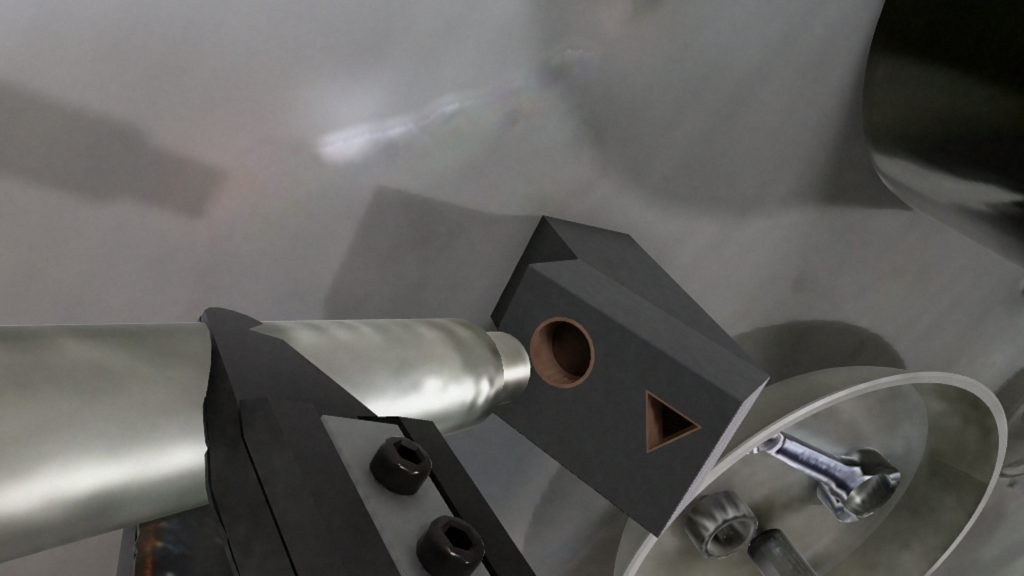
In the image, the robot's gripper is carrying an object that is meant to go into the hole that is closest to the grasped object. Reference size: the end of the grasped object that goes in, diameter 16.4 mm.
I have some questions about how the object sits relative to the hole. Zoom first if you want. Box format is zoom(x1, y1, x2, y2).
zoom(320, 120, 740, 540)
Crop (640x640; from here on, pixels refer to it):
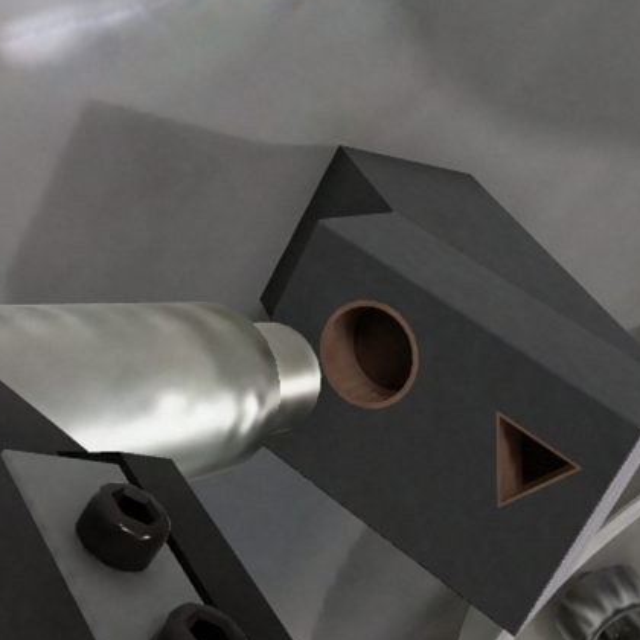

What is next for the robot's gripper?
Swing the object's tail end 5° toward the bottom of the picture and 5° to the far side, pivoting on its leading end. Move the object 1 mm toward the bottom of the picture and 2 mm to the far side. Then slide it straight in.

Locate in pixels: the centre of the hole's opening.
(367, 354)

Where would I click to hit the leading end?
(270, 377)

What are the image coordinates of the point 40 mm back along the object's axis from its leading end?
(111, 401)

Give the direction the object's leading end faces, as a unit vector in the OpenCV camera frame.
[0.45, 0.03, 0.89]

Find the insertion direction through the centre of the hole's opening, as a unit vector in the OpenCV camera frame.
[0.50, -0.08, 0.86]

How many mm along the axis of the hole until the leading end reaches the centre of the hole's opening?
35 mm

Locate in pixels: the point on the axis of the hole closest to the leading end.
(264, 390)

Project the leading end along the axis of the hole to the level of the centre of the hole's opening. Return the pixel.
(373, 343)

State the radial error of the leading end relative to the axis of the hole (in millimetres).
2 mm
